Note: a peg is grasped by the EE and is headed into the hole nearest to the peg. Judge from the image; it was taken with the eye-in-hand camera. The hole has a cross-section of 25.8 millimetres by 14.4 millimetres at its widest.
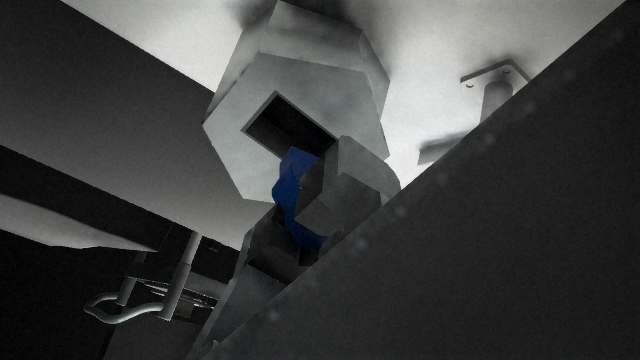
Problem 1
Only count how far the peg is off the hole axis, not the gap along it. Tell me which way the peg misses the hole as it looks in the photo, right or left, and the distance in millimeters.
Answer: Right, 5.0 millimeters

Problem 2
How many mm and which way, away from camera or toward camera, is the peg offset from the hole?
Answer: 3.7 mm away from the camera.

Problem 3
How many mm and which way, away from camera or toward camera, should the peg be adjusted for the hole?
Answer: 3.7 mm toward the camera.

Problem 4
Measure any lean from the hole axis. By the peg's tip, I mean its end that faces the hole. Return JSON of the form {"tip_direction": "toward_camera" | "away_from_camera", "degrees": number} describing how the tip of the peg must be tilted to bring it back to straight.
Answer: {"tip_direction": "away_from_camera", "degrees": 7}

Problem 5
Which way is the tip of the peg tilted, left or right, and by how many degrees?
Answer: Left, 3 degrees

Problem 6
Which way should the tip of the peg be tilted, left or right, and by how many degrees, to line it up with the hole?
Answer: Right, 3 degrees

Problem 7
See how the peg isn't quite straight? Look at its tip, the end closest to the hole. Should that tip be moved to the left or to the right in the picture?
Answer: Right

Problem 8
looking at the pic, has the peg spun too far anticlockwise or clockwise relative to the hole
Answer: anticlockwise

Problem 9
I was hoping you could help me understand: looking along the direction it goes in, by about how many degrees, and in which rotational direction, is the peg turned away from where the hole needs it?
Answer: 10° counterclockwise

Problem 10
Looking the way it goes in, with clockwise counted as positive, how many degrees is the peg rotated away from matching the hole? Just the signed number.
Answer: -10
